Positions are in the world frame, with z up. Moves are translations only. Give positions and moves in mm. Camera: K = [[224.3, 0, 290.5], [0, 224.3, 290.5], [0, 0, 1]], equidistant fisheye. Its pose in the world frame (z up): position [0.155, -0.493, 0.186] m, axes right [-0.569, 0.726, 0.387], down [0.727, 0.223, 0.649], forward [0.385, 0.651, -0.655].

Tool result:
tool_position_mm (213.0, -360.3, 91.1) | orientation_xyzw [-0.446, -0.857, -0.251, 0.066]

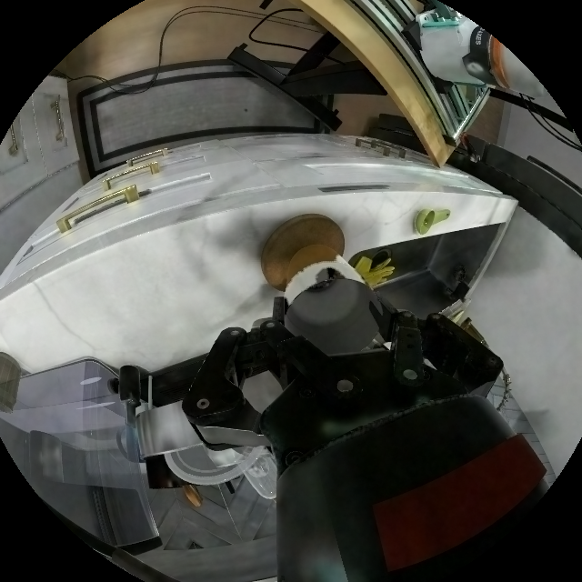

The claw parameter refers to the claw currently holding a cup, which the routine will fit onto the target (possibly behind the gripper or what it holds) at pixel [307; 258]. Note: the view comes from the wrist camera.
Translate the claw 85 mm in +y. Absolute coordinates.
(213.0, -275.3, 91.1)
